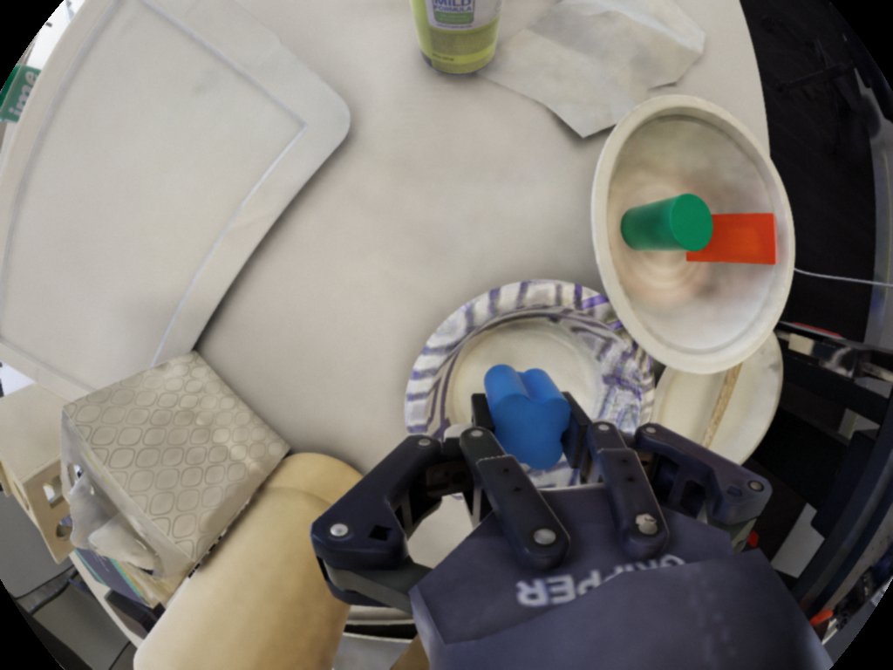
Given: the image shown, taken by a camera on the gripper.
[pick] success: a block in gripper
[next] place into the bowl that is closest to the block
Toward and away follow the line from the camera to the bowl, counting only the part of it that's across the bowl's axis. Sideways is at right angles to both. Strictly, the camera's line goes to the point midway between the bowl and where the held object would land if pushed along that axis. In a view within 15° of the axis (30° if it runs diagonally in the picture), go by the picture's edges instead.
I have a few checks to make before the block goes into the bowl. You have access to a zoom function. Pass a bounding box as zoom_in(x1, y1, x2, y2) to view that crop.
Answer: zoom_in(190, 120, 740, 670)
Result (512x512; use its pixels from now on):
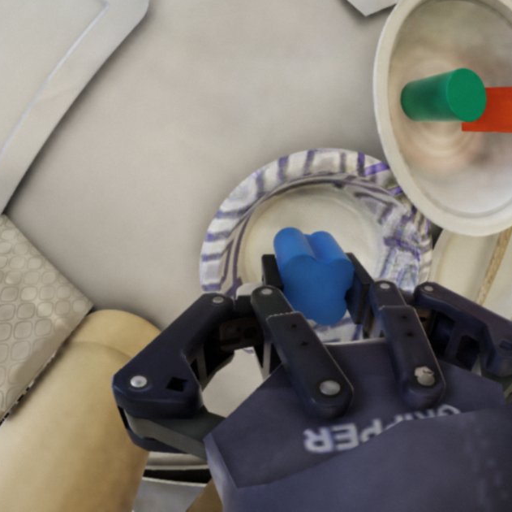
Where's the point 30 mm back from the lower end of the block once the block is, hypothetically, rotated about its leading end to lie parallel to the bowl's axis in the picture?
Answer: [310, 282]
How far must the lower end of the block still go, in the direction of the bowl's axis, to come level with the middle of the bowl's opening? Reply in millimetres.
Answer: 2 mm
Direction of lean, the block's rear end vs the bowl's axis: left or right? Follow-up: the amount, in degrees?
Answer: right, 1°
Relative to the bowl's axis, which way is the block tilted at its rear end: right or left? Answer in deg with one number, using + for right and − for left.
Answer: 1
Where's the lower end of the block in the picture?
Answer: [302, 258]
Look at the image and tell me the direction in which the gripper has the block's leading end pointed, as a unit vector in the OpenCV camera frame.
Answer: [0.02, -0.22, 0.98]
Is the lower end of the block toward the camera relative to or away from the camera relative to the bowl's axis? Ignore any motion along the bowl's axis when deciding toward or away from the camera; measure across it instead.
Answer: toward
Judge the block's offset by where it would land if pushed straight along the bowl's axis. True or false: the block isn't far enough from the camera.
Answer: True
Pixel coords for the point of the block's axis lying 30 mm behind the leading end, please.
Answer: [311, 282]
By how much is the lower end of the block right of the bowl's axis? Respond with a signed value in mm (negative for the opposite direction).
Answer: -8
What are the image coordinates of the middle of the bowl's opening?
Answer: [326, 278]
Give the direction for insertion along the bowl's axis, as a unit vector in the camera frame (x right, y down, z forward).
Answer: [0.04, -0.21, 0.98]
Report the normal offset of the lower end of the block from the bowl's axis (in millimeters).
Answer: 21 mm
